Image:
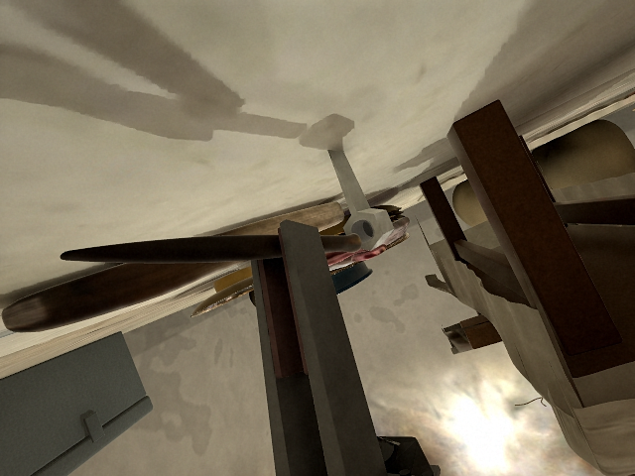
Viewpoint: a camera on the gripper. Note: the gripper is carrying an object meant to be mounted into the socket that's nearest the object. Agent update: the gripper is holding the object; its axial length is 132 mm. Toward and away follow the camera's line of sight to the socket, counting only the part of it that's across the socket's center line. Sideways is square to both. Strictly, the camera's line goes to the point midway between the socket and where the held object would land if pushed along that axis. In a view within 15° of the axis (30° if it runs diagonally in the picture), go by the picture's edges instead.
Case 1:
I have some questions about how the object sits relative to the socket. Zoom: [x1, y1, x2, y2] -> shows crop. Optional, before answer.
[300, 190, 400, 290]
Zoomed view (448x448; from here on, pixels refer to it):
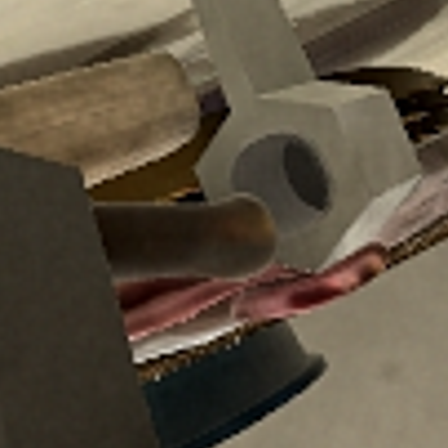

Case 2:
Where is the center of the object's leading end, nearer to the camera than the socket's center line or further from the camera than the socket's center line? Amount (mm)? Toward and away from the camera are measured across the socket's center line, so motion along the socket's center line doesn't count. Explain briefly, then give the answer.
Leading end at (243, 237), socket at (279, 183)
Gap along the axis ≈ 7.5 mm
Pushed straight in, it lands at (266, 226)
Its miss has a component of 29.1 px further from the camera
Scale that way ≈ 6.61 px/mm
Offset = 29.1 / 6.61 = 4.4 mm
So: further, 4.4 mm

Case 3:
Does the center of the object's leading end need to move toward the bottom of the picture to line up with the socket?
no

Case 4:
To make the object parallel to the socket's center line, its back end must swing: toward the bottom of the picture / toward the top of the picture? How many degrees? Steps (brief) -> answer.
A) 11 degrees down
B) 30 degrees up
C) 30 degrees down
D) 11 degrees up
Leading end at (243, 237)
20 mm back along its center line: (163, 241)
If it were straight, that would be at (175, 270)
The difference has a component of 31.6 px toward the top of the picture
At about 8.34 px/mm, that's 31.6 / 8.34 = 3.8 mm
Its back end leans asin(3.8 / 20) = 11° that way, so its leading end points toward the bottom of the picture
So: A

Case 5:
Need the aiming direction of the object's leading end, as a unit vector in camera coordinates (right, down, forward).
[0.59, -0.01, 0.80]

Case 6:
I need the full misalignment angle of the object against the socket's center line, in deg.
11 degrees
